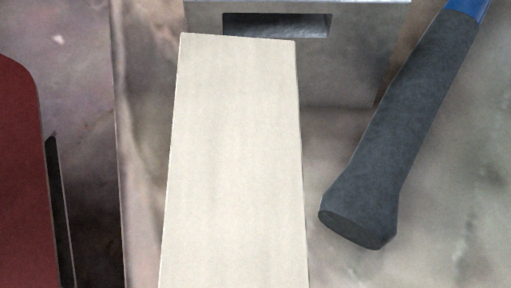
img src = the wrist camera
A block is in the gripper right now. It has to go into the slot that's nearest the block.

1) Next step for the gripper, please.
Twist the block 5° anticlockwise, as seen from its back end. Move the block 17 mm to the right and 14 mm further from the camera. Then push it straight in.
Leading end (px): (237, 45)
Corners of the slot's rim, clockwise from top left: (221, 12), (333, 13), (327, 37), (222, 37)
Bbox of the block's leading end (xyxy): [180, 31, 295, 59]
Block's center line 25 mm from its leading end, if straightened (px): (237, 96)
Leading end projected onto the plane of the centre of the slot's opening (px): (237, 2)
